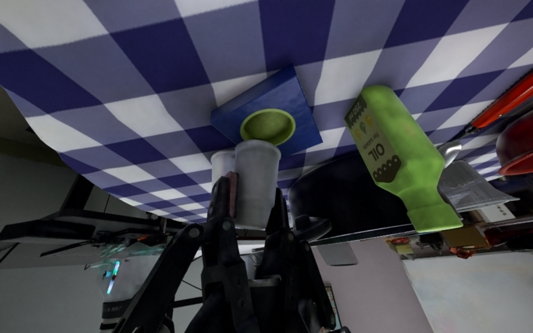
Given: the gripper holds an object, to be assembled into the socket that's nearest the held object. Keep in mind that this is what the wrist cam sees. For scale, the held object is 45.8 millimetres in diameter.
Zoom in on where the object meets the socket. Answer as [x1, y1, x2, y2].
[180, 120, 350, 290]
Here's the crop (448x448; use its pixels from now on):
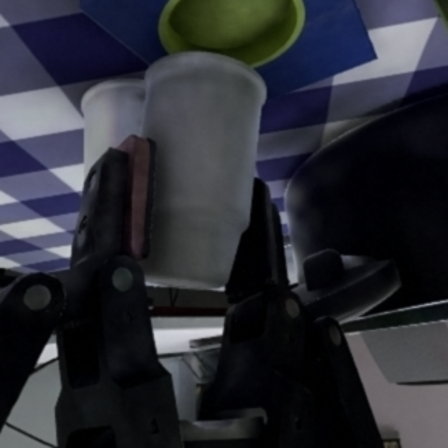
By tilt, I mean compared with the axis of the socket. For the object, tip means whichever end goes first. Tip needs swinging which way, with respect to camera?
Away from the camera.
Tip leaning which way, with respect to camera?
Toward the camera.
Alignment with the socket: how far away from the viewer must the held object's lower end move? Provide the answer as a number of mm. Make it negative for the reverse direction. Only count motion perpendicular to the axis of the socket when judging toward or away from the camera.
-14.5
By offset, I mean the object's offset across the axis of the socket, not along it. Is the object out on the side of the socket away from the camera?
Yes
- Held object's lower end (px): (205, 88)
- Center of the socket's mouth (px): (232, 28)
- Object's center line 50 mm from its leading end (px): (188, 218)
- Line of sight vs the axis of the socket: 48 degrees
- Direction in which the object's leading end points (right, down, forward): [0.09, -0.88, 0.46]
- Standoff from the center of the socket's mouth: 14.2 mm
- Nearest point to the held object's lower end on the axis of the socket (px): (237, 59)
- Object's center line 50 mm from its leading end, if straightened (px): (220, 216)
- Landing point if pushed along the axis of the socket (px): (202, 58)
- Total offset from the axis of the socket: 19.4 mm
